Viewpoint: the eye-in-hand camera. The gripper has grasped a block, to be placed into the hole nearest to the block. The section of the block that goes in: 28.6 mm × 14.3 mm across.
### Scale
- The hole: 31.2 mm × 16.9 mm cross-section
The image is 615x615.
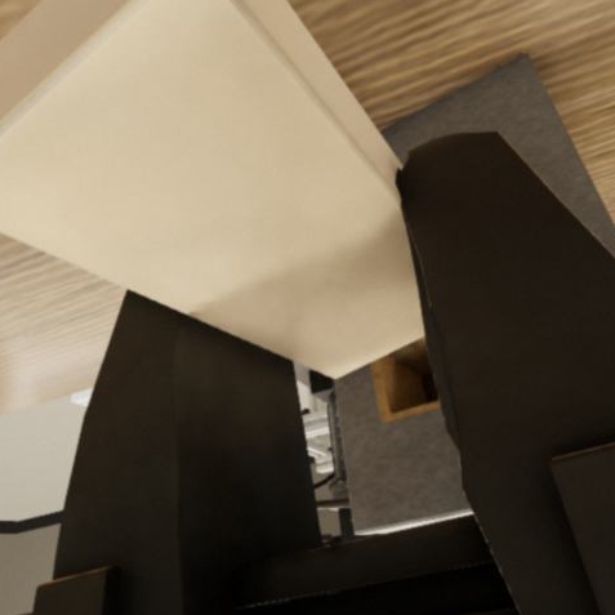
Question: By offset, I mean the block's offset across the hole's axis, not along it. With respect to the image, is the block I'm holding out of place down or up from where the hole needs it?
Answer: down

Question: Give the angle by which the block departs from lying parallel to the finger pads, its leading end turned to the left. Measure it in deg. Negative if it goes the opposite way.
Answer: 0.0

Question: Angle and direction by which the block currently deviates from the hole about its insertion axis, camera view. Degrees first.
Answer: 7.8° counterclockwise

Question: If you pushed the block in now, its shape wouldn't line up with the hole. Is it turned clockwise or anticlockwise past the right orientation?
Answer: It's turned anticlockwise past it.

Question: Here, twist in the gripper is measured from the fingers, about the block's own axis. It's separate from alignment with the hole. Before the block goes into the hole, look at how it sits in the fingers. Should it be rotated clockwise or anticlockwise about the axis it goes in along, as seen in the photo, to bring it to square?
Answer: It should be rotated clockwise.

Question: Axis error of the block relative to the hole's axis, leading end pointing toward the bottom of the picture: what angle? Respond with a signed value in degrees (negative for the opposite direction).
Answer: 0.2

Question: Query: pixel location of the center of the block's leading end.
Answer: [395, 311]

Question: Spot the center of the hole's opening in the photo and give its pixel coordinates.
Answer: [442, 362]

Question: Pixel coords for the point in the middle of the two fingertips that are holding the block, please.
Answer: [324, 239]

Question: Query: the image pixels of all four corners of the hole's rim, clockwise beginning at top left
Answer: [378, 349], [496, 308], [518, 377], [390, 414]

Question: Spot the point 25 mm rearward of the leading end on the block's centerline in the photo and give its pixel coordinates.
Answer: [315, 246]

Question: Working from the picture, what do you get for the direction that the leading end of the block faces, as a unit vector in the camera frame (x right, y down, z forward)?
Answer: [0.48, 0.37, 0.80]

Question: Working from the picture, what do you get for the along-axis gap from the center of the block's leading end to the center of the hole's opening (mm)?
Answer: 36.4 mm

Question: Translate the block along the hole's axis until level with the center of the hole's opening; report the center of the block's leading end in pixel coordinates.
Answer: [461, 363]
